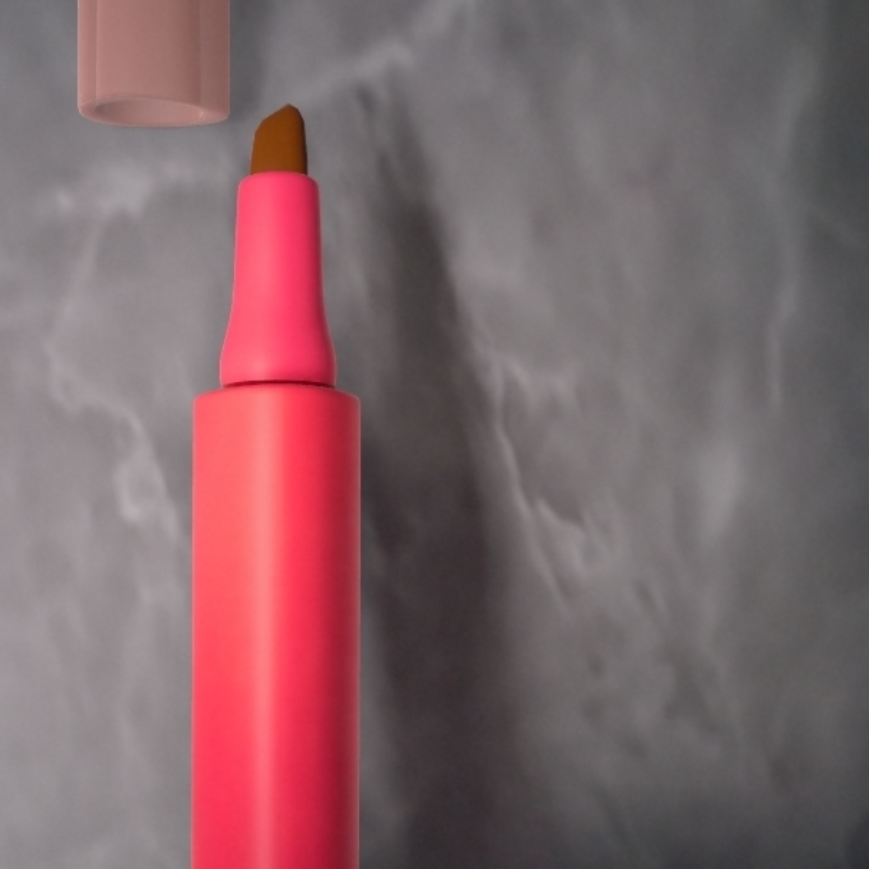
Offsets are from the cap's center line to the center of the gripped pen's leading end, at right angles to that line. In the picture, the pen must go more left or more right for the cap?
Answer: More left
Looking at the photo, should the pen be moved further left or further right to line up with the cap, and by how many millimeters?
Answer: Further left, 13 mm
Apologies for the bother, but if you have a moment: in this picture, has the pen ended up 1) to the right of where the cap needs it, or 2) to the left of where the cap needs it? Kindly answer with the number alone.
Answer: 1
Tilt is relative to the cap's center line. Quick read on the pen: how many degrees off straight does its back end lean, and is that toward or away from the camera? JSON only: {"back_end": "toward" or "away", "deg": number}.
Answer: {"back_end": "toward", "deg": 10.1}
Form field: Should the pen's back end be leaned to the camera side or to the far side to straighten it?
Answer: The back end should be leaned 10.1° to the far side.
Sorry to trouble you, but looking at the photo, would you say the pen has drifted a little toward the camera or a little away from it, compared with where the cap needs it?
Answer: toward
